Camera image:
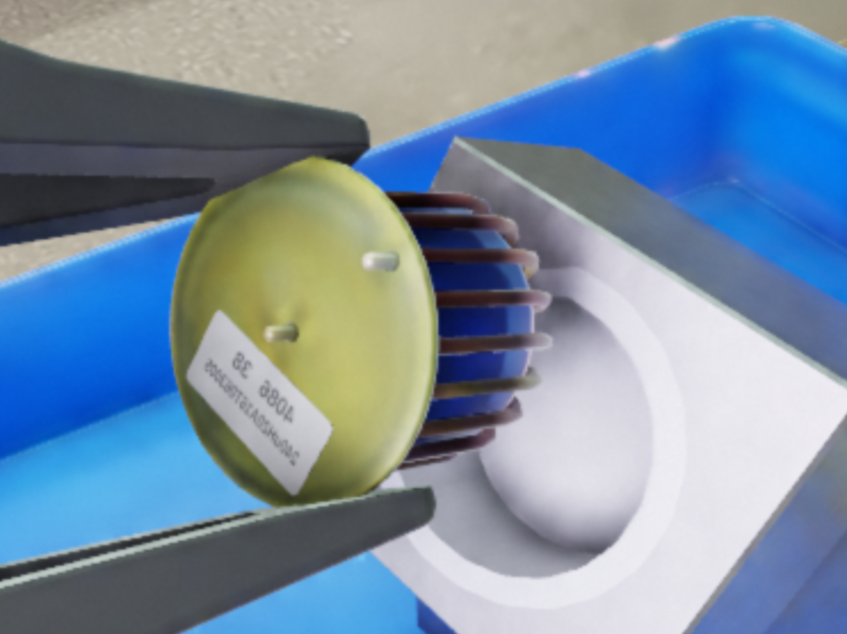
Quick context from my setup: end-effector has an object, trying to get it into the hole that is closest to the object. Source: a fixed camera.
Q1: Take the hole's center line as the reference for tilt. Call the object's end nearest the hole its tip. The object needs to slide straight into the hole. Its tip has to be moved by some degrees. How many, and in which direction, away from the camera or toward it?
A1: 2 degrees, away from the camera.

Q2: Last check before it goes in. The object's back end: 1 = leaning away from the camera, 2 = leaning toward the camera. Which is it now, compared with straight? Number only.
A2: 1

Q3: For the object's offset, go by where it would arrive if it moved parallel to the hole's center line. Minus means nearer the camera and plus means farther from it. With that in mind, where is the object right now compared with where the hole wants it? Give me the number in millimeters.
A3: +1.3 mm

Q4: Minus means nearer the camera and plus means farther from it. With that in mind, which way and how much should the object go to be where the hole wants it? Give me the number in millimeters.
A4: -1.3 mm

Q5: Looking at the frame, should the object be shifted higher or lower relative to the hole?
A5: Lower
